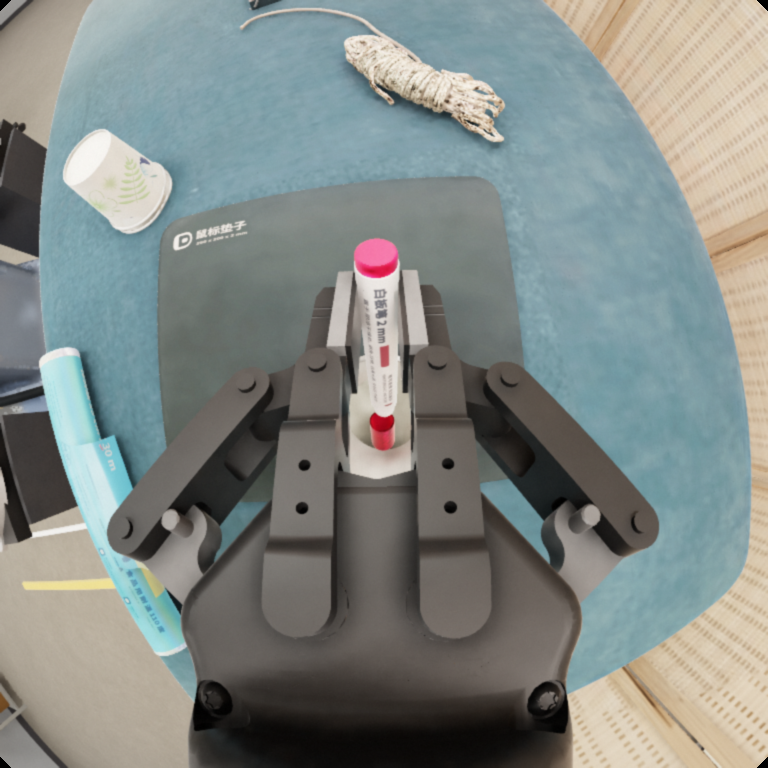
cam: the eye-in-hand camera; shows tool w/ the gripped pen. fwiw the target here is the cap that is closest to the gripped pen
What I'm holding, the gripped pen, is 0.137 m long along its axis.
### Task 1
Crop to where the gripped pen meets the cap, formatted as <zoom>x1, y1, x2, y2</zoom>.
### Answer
<zoom>330, 350, 430, 450</zoom>
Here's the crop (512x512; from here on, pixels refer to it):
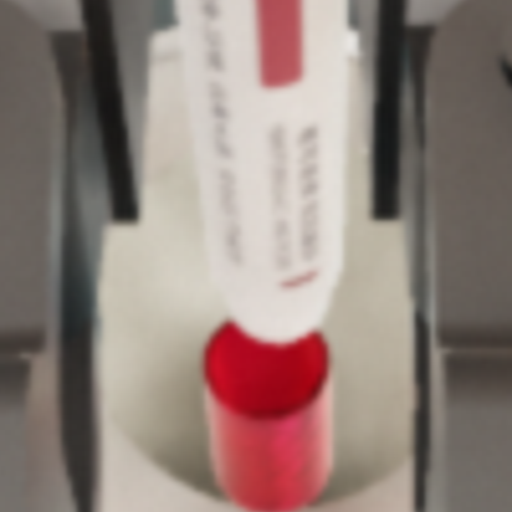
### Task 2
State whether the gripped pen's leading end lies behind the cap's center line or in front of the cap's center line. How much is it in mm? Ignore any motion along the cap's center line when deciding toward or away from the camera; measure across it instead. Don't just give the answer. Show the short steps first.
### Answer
Leading end at (280, 333), cap at (266, 361)
Gap along the axis ≈ 4.1 mm
Pushed straight in, it lands at (280, 349)
Its miss has a component of 11.7 px away from the viewer
Scale that way ≈ 7.25 px/mm
Offset = 11.7 / 7.25 = 1.6 mm
So: 1.6 mm behind
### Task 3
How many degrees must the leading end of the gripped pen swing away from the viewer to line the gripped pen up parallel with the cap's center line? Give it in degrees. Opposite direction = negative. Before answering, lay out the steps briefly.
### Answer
Leading end at (280, 333)
50 mm back along its center line: (271, 151)
If it were straight, that would be at (270, 96)
The difference has a component of 53.3 px toward the viewer
At about 8.49 px/mm, that's 53.3 / 8.49 = 6.3 mm
Its rear end leans asin(6.3 / 50) = 7° that way, so its leading end points away from the viewer
So: -7
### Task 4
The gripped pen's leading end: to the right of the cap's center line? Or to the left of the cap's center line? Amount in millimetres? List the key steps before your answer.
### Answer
Leading end at (280, 333), cap at (266, 361)
Gap along the axis ≈ 4.1 mm
Pushed straight in, it lands at (280, 349)
Its miss has a component of 15.2 px to the right
Scale that way ≈ 8.16 px/mm
Offset = 15.2 / 8.16 = 1.9 mm
So: 1.9 mm right
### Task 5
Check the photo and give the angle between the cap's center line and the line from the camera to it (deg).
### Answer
27
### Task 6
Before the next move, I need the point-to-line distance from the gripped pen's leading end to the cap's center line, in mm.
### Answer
2.5
